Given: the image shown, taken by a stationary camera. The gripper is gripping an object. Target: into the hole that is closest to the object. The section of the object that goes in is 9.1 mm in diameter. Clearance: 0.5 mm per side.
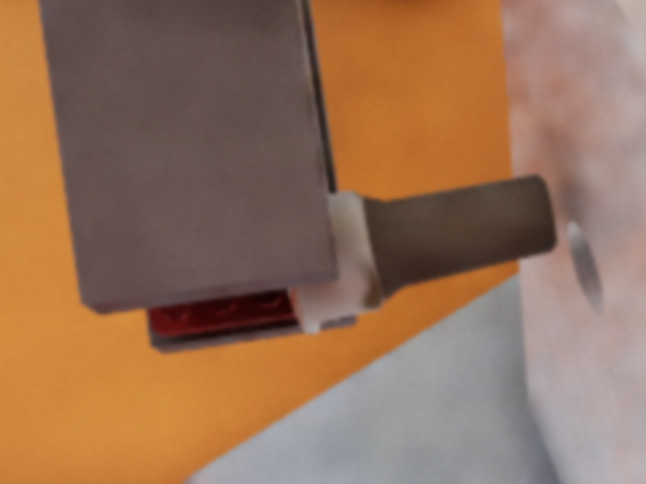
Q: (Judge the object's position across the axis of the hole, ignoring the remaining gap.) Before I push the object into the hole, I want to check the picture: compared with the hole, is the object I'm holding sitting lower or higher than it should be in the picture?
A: higher
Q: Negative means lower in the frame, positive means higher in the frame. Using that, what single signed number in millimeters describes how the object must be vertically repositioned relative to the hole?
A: -7 mm
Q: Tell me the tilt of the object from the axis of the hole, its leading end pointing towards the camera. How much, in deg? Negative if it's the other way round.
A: 6
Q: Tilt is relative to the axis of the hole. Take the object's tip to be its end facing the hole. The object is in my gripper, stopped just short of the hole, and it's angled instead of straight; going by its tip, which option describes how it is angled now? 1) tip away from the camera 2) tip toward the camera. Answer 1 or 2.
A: 2
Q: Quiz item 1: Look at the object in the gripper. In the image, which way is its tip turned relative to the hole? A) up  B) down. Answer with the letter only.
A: B
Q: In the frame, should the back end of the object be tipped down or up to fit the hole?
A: down
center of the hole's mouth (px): (585, 268)
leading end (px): (549, 212)
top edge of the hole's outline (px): (571, 221)
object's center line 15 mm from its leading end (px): (409, 241)
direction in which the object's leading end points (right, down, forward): [0.98, -0.20, 0.01]
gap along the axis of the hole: 2 mm
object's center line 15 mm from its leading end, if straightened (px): (413, 255)
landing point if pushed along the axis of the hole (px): (564, 207)
